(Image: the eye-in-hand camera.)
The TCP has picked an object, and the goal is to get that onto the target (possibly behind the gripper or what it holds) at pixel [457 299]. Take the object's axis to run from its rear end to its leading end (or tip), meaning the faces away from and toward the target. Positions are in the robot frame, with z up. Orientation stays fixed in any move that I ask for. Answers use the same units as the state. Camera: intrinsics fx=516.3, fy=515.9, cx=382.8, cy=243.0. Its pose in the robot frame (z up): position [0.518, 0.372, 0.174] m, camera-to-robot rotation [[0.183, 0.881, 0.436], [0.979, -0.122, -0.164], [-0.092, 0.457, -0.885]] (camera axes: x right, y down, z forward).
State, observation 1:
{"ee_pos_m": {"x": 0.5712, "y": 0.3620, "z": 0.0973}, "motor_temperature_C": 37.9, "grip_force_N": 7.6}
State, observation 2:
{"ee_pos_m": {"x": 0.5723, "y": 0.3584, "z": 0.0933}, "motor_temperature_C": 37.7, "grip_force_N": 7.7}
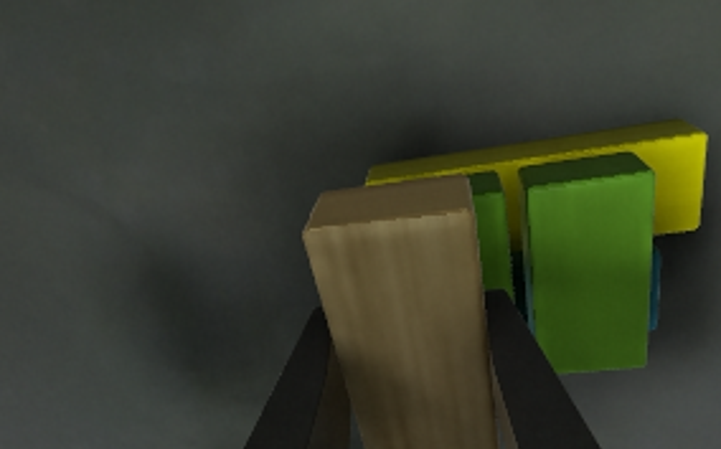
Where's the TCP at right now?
{"x": 0.5723, "y": 0.3584, "z": 0.0933}
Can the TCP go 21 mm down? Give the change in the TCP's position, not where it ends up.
{"x": 0.0000, "y": 0.0000, "z": -0.0210}
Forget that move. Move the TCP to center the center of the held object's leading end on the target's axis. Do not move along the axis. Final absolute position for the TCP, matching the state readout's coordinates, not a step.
{"x": 0.5879, "y": 0.3659, "z": 0.0933}
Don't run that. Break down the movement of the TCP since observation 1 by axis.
{"x": 0.0011, "y": -0.0036, "z": -0.0040}
